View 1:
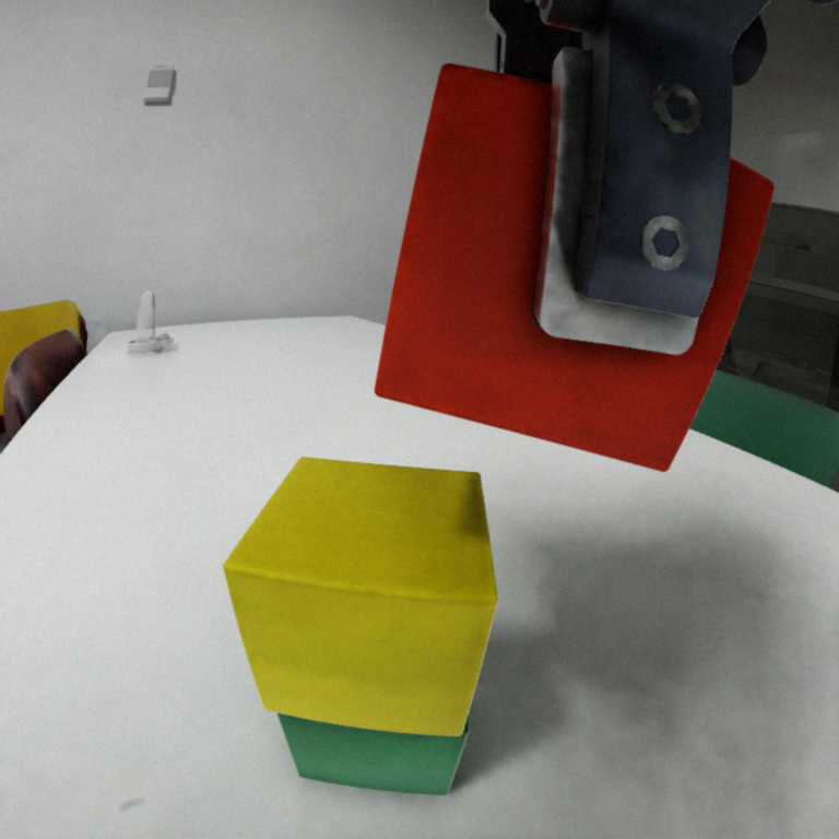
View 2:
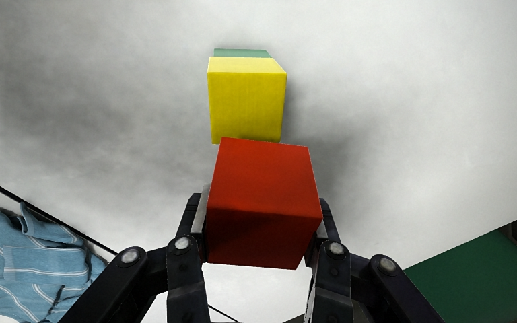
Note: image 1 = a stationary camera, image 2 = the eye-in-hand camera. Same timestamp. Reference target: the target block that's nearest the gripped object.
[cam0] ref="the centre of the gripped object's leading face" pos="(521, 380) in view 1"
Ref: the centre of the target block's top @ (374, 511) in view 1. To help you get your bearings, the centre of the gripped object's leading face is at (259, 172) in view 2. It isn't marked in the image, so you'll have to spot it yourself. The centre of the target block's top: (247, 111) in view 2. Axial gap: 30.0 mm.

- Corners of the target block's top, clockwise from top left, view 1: (299, 454), (481, 470), (500, 599), (218, 564)
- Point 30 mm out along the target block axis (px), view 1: (378, 375)
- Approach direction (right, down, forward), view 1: [-0.06, 0.94, 0.33]
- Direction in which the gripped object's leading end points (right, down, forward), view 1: [-0.20, 0.86, 0.46]
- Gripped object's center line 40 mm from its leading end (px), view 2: (258, 227)
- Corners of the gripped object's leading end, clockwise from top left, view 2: (221, 135), (308, 145), (289, 200), (218, 193)
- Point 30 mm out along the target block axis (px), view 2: (252, 131)
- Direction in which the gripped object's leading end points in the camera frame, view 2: [0.02, -0.66, 0.75]
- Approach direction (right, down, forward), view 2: [-0.13, -0.55, 0.83]
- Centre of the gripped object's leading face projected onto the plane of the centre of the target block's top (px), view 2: (253, 148)
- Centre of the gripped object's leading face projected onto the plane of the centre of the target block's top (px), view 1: (501, 509)
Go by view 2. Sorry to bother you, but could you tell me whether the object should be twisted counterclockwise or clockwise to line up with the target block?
Counterclockwise
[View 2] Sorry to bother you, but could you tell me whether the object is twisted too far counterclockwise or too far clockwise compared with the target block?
Clockwise
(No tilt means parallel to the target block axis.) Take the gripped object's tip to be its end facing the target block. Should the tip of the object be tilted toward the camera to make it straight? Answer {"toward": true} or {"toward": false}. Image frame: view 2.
{"toward": false}
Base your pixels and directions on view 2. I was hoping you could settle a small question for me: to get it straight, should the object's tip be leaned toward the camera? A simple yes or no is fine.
No
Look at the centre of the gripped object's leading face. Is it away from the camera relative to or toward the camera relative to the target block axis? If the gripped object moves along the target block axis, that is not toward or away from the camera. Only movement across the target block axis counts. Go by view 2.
Away
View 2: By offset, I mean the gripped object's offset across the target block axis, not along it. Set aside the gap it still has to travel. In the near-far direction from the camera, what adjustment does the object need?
Move it nearer the camera.
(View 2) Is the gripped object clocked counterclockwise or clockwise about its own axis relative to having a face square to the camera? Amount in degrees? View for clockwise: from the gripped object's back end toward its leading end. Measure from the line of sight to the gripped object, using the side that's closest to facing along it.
Clockwise, 7 degrees
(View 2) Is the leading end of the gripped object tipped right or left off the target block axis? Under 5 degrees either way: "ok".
Right
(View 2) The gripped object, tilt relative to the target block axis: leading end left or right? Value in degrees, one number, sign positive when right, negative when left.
10
